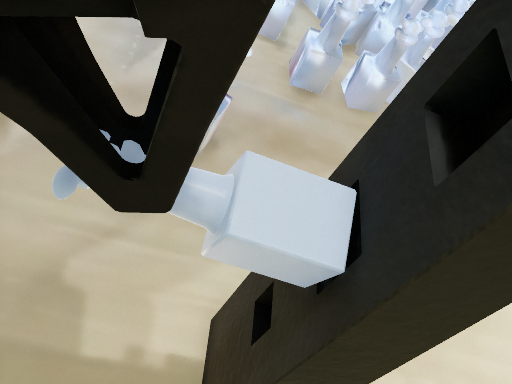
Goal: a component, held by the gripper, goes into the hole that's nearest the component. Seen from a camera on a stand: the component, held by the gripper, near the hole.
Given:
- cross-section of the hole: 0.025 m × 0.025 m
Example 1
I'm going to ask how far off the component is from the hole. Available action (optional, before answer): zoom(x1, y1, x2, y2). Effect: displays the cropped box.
zoom(100, 60, 380, 340)
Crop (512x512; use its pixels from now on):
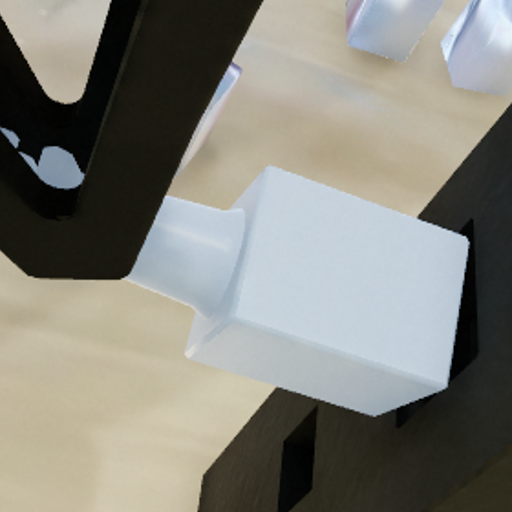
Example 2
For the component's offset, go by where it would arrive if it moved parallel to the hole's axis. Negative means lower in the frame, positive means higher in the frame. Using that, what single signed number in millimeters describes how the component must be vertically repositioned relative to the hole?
+1.4 mm
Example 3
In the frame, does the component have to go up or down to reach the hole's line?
It has to go up in the frame.
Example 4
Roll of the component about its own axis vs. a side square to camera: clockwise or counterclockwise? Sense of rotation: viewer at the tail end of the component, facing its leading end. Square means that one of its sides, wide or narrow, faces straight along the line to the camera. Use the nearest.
Counterclockwise
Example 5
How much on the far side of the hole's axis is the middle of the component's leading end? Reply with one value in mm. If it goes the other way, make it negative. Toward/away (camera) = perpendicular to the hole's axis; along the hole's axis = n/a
1.5
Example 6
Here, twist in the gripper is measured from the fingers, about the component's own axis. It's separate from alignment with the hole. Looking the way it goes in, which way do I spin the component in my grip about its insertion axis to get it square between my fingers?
Counterclockwise
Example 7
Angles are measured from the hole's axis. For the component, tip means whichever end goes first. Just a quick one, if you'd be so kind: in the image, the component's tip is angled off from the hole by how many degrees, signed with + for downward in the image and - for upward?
+1.6°
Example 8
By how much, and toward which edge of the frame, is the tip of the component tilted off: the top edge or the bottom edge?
1.6° toward the bottom edge
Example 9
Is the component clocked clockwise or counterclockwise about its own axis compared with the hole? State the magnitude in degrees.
Clockwise, 15.7°
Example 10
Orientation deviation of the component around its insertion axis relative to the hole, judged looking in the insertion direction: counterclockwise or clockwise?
clockwise
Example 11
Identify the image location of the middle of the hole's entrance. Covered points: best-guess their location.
(434, 324)
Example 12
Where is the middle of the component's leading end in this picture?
(422, 330)
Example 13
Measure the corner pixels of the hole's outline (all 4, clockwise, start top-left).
(473, 215), (478, 356), (395, 431), (398, 299)
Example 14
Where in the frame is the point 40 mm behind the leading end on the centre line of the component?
(178, 248)
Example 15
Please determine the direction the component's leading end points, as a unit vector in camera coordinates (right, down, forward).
[0.92, 0.32, 0.24]
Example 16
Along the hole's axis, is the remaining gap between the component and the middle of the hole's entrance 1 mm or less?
Yes
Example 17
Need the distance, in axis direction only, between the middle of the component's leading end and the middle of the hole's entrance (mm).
0.9 mm
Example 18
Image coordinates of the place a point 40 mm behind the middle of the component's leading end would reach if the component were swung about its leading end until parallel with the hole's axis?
(176, 256)
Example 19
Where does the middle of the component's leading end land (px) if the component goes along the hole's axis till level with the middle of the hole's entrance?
(427, 332)
